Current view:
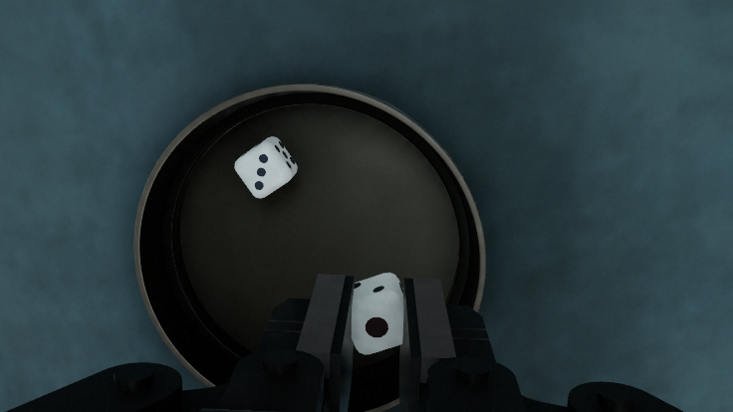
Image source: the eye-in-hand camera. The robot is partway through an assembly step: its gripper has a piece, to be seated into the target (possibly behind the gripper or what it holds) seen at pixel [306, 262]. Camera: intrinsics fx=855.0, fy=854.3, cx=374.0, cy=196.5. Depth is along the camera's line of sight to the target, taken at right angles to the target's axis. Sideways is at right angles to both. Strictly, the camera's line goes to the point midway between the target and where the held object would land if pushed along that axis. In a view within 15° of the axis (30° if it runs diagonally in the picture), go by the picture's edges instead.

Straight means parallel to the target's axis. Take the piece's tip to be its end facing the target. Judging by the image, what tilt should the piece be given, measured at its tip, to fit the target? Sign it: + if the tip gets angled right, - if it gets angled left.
6°

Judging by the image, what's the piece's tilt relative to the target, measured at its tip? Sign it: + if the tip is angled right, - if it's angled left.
-6°

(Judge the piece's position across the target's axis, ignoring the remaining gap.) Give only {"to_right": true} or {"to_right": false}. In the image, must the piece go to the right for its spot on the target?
{"to_right": false}

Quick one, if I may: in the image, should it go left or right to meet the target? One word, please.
left

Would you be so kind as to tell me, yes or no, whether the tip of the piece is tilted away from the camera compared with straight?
No

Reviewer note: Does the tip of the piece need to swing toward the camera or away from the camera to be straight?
The tip needs to swing 4° away from the camera.

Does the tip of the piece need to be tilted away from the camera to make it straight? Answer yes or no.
yes

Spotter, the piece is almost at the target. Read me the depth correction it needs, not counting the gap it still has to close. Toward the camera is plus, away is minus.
-12 mm

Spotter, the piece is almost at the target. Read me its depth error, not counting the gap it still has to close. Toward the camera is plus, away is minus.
+12 mm
